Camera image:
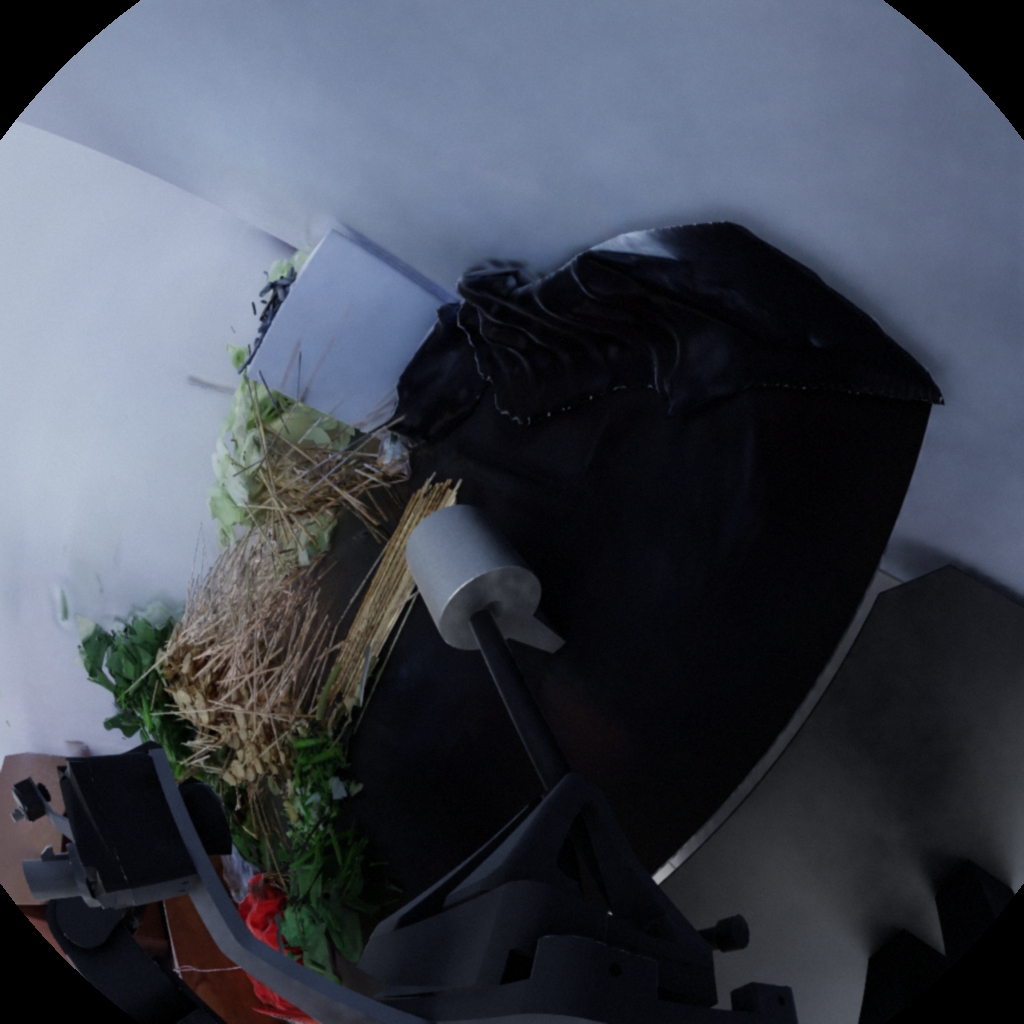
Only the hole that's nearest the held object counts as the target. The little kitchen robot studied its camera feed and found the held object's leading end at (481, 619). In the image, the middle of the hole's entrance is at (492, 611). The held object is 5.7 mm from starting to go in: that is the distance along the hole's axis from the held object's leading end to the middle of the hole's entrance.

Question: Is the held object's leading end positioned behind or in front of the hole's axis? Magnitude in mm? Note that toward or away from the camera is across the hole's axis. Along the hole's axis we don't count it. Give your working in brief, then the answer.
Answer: Leading end at (481, 619), hole at (492, 611)
Gap along the axis ≈ 5.7 mm
Pushed straight in, it lands at (476, 611)
Its miss has a component of 8.8 px toward the viewer
Scale that way ≈ 1.25 px/mm
Offset = 8.8 / 1.25 = 7.0 mm
So: In front, 7.0 mm
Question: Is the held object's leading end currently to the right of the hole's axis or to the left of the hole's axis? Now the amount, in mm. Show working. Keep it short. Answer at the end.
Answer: Leading end at (481, 619), hole at (492, 611)
Gap along the axis ≈ 5.7 mm
Pushed straight in, it lands at (476, 611)
Its miss has a component of 13.8 px to the left
Scale that way ≈ 2.02 px/mm
Offset = 13.8 / 2.02 = 6.8 mm
So: Left, 6.8 mm
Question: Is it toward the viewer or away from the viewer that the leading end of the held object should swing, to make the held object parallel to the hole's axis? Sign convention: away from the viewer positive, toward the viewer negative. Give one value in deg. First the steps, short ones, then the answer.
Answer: If it were straight, the held object would be seen about 52° from end-on
It's seen about 50° from end-on
Its tail end leans 52 - 50 = 2° toward the viewer, so its leading end points away from the viewer
So: -2
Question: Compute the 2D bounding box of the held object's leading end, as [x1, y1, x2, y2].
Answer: [468, 609, 492, 627]
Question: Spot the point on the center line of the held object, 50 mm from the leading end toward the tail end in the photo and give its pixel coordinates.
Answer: (520, 702)
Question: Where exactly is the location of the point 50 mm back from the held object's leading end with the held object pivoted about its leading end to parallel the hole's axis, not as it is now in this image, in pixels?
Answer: (531, 699)
